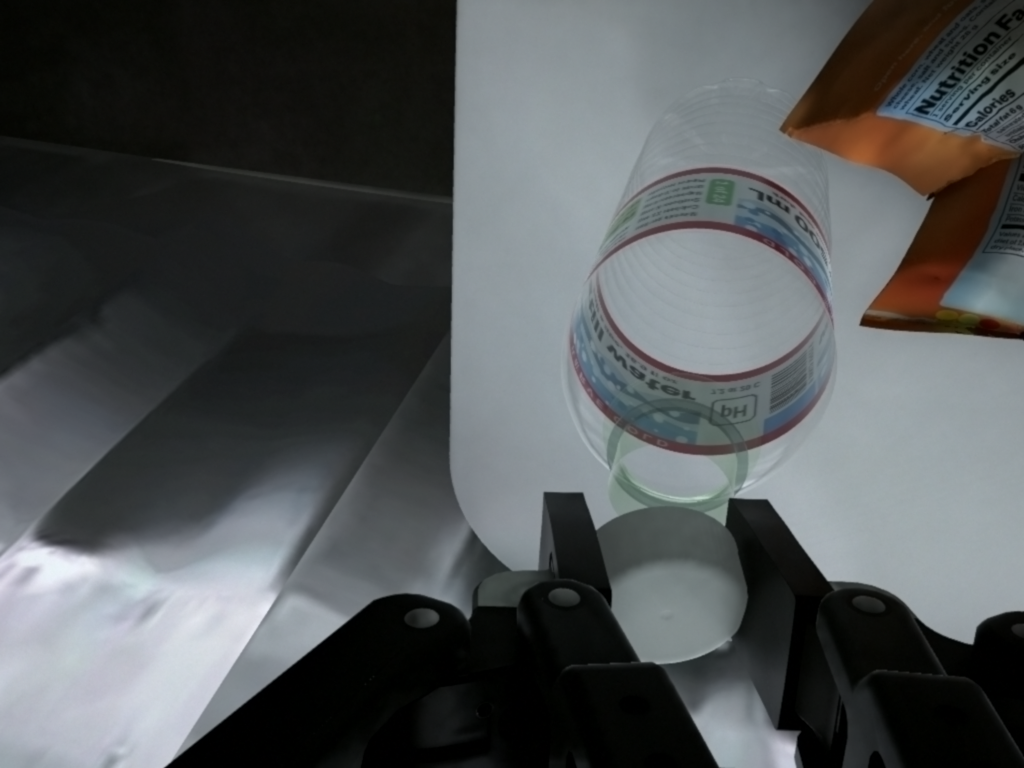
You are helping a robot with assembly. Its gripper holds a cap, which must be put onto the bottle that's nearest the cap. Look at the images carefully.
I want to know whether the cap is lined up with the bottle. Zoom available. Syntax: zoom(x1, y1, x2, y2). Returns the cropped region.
zoom(520, 380, 890, 750)
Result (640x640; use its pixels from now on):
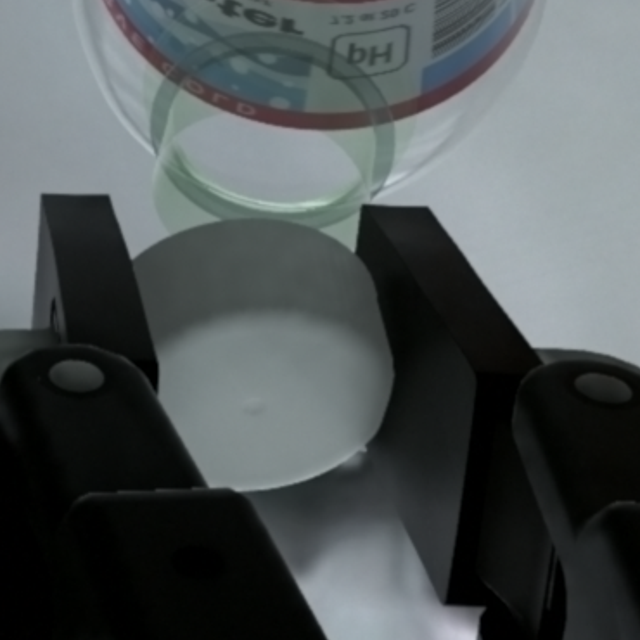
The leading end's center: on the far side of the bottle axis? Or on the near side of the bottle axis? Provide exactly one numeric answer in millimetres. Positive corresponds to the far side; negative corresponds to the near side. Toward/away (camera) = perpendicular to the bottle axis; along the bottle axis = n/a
-2
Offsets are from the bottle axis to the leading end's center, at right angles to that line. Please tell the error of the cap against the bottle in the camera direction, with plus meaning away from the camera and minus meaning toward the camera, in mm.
-2 mm
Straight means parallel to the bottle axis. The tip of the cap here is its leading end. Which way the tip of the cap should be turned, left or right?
It should be turned to the right.
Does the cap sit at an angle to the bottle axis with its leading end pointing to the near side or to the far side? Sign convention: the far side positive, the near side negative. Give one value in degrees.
-2.7
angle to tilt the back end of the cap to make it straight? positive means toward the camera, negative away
+2.7°
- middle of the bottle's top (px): (269, 140)
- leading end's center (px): (237, 318)
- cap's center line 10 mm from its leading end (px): (251, 397)
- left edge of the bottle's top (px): (149, 114)
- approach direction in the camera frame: [0.26, -0.53, 0.81]
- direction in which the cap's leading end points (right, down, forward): [-0.02, -0.60, 0.80]
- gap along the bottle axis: 33 mm
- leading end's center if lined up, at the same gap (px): (230, 334)
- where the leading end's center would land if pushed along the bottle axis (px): (275, 124)
